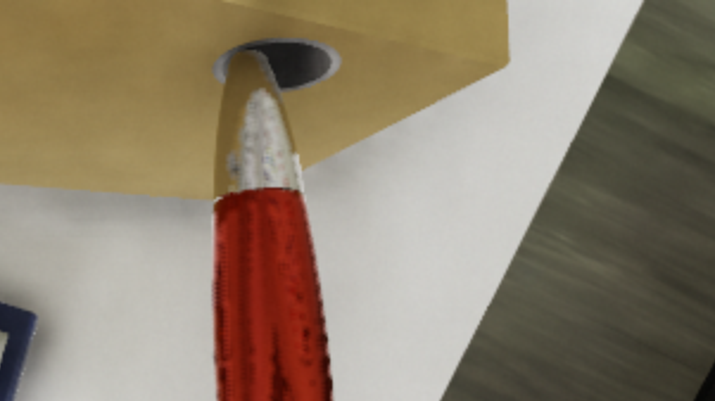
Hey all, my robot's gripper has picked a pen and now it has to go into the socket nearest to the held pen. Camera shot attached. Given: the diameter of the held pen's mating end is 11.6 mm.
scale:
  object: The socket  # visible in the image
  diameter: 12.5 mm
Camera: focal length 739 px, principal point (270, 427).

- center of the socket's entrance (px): (276, 67)
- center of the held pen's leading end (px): (248, 56)
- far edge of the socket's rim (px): (277, 89)
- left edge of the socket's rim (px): (221, 71)
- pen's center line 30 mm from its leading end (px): (269, 337)
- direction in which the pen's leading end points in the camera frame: [-0.08, -0.99, -0.08]
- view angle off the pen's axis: 68°
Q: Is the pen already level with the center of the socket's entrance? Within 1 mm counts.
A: yes
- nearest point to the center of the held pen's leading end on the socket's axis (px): (276, 72)
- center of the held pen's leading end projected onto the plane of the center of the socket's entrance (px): (247, 51)
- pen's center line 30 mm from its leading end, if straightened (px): (266, 337)
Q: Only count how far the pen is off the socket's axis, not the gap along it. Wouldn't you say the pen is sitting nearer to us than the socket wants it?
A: Yes
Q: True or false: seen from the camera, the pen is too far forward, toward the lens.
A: True
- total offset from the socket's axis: 5.6 mm
